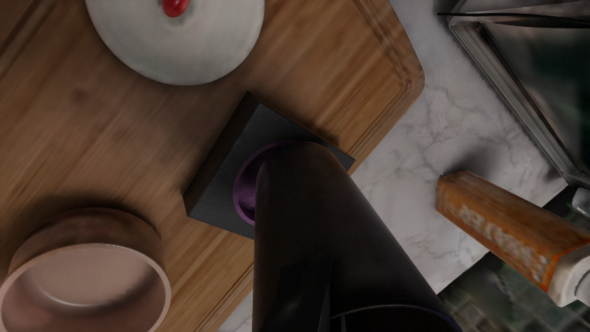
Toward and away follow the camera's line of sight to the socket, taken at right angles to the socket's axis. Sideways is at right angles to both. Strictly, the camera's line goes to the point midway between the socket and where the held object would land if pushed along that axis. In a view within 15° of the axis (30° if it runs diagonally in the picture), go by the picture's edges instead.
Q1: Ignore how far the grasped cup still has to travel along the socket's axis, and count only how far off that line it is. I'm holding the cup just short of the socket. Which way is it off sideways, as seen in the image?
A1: Right.

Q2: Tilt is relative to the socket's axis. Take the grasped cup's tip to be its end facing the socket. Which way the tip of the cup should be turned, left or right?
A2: It should be turned to the left.

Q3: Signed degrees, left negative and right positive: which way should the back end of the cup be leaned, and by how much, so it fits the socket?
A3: +12°
